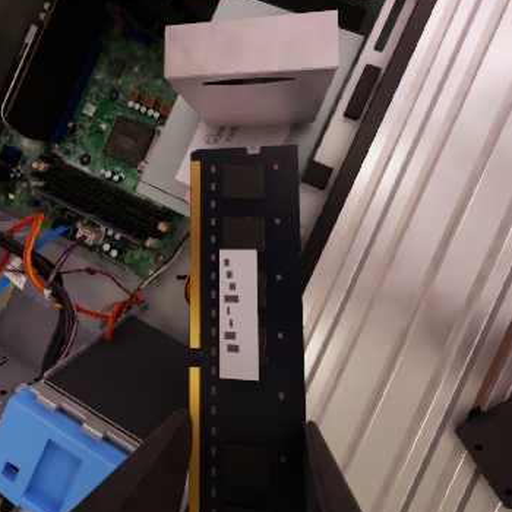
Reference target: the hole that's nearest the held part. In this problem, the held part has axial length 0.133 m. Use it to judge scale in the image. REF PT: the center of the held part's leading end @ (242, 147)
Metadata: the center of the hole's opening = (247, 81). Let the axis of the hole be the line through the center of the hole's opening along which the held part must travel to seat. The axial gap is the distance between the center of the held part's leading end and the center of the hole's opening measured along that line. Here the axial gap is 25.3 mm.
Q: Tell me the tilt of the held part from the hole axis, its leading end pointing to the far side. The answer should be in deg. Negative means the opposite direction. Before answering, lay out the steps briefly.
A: If it were straight, the held part would be seen about 79° from end-on
It's seen about 76° from end-on
Its rear end leans 79 - 76 = 3° to the near side, so its leading end points to the far side
Answer: 3
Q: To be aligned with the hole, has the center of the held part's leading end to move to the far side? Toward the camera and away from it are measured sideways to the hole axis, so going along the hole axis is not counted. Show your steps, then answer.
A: Leading end at (242, 147), hole at (247, 81)
Gap along the axis ≈ 25.3 mm
Pushed straight in, it lands at (243, 59)
Its miss has a component of 21.6 px to the near side
Scale that way ≈ 1.47 px/mm
Offset = 21.6 / 1.47 = 14.7 mm
Answer: yes
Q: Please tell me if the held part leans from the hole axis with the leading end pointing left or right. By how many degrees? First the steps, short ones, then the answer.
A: Leading end at (242, 147)
50 mm back along its center line: (245, 333)
If it were straight, that would be at (242, 329)
The difference has a component of 3.0 px right
At about 3.73 px/mm, that's 3.0 / 3.73 = 0.8 mm
Its rear end leans asin(0.8 / 50) = 1° that way, so its leading end points left
Answer: left, 1 degree
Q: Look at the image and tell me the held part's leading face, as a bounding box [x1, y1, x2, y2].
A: [190, 144, 297, 150]
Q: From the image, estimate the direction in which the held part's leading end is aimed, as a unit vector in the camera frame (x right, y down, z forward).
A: [-0.01, -0.99, 0.10]
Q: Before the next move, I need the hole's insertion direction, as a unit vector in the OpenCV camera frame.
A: [0.01, -1.00, 0.05]
